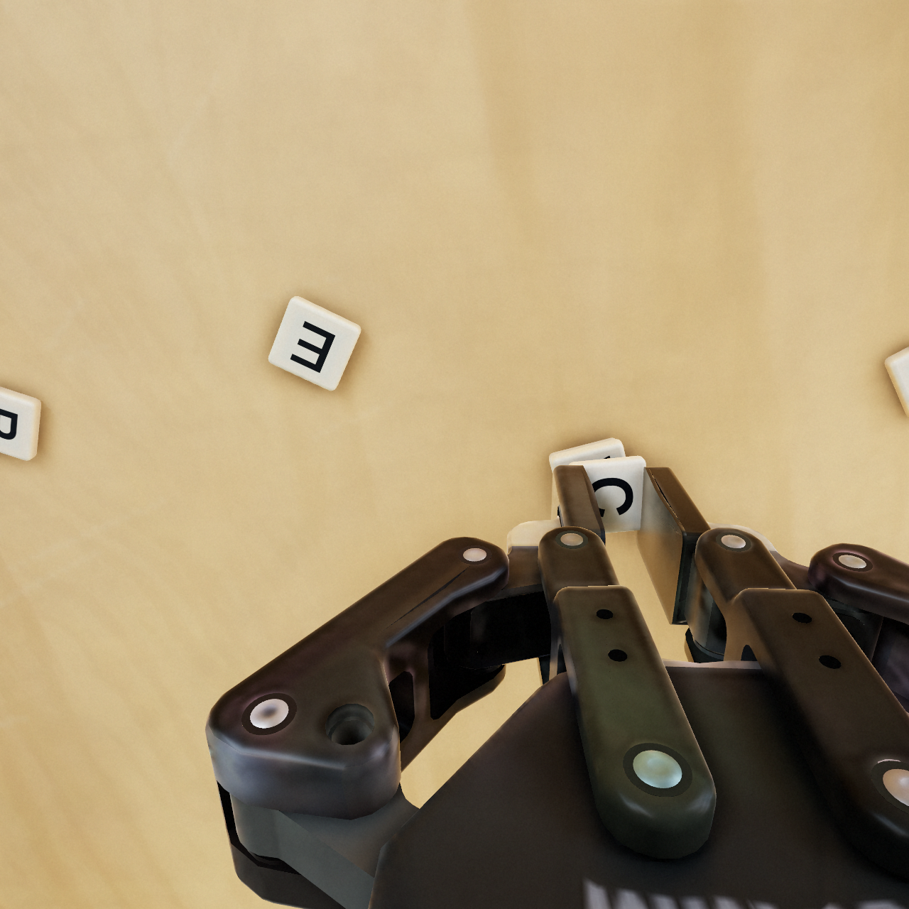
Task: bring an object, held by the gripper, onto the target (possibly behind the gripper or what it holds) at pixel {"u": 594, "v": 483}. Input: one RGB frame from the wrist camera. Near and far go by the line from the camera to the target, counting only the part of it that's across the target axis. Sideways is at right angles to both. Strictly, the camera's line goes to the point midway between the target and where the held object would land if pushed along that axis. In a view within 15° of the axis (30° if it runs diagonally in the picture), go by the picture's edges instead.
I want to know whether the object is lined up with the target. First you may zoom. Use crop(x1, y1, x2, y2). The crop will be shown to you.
crop(500, 390, 690, 580)
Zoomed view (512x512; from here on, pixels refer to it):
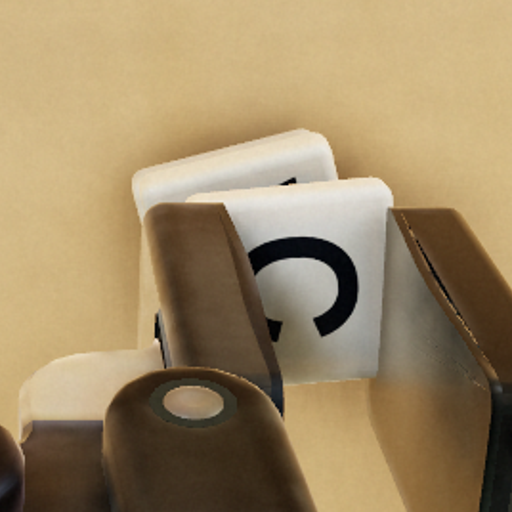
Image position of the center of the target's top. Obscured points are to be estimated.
[254, 250]
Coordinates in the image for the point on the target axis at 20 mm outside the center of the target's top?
[286, 355]
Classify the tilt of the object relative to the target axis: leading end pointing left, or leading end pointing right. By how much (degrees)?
3° left
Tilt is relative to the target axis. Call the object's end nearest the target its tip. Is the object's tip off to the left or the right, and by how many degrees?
The left, 3°
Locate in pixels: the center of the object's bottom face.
[287, 278]
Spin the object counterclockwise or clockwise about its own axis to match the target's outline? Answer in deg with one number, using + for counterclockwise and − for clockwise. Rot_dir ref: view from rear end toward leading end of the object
10
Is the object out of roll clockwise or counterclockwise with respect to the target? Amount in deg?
10° clockwise
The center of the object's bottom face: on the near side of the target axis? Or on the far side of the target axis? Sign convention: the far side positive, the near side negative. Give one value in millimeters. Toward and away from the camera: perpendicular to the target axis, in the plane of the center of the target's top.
-0.3
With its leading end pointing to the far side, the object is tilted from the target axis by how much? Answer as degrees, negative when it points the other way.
9
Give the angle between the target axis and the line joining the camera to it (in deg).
29
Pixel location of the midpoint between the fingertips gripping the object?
[290, 297]
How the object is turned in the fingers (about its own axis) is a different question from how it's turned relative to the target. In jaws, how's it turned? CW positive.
-6°
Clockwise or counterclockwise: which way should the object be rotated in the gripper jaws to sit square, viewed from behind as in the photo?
Clockwise
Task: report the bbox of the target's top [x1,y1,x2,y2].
[138, 142, 368, 352]
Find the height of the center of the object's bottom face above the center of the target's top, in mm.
7.6
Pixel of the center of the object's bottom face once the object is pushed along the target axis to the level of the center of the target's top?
[275, 241]
